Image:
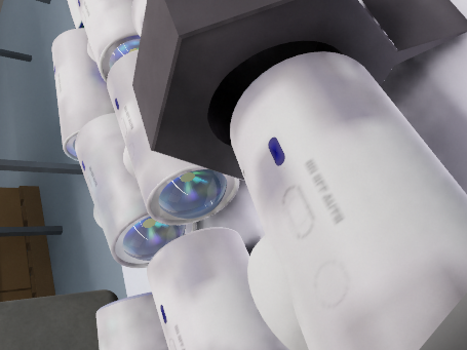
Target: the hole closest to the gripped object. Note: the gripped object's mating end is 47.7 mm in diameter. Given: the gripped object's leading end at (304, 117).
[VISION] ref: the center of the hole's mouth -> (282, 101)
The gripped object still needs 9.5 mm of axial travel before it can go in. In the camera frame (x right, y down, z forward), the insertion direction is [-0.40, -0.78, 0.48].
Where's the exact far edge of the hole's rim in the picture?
(302, 137)

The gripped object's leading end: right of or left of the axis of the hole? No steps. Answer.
Right

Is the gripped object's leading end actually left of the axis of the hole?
No

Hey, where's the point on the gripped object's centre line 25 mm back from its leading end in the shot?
(336, 173)

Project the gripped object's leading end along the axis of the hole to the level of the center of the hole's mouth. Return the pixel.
(293, 95)

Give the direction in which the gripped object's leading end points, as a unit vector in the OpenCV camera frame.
[-0.37, -0.68, 0.64]

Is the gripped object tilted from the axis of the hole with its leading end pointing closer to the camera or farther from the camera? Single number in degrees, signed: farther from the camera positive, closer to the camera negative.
11

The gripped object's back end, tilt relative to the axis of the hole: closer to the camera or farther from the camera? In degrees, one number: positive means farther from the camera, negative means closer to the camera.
-11
